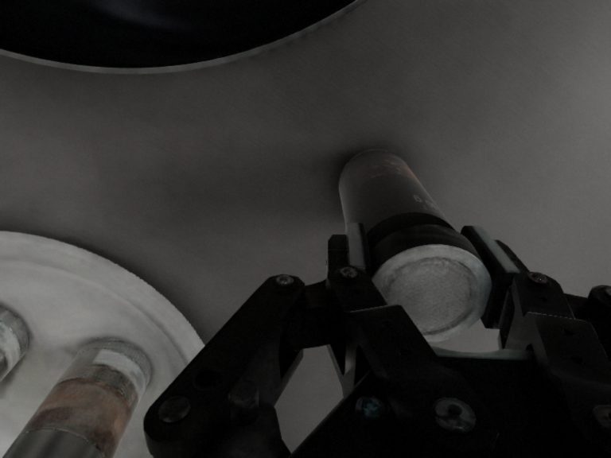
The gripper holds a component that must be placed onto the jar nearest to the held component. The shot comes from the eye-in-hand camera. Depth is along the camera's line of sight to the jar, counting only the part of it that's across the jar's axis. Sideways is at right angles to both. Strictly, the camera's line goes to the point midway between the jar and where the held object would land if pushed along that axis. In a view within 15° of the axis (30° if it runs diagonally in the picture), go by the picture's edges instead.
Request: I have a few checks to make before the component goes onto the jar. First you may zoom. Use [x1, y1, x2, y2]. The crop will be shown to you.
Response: [300, 150, 550, 400]
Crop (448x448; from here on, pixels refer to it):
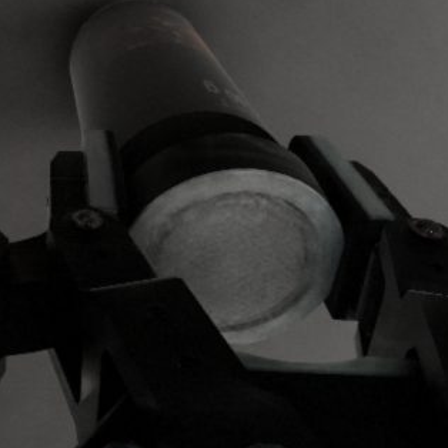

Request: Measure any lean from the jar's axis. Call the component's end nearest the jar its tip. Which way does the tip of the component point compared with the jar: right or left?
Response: Right

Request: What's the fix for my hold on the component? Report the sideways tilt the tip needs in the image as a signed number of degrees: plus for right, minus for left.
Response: -3°

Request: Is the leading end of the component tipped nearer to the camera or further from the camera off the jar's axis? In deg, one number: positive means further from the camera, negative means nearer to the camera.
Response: -5

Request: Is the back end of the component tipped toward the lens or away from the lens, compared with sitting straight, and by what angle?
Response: Away from the lens, 5°

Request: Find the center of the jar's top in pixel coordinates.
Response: (195, 201)

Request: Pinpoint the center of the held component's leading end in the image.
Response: (214, 223)

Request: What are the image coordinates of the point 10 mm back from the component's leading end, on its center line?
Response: (226, 256)

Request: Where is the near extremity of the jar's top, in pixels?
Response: (158, 119)

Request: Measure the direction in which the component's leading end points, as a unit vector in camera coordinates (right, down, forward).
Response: [0.02, -0.50, 0.86]

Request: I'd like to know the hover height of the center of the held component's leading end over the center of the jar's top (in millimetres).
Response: 8.8 mm

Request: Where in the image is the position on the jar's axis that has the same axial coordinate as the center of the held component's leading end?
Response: (204, 224)

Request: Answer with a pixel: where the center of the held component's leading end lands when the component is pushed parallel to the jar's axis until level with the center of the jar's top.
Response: (204, 201)

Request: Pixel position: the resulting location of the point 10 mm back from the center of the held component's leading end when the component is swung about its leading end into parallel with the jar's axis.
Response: (227, 251)
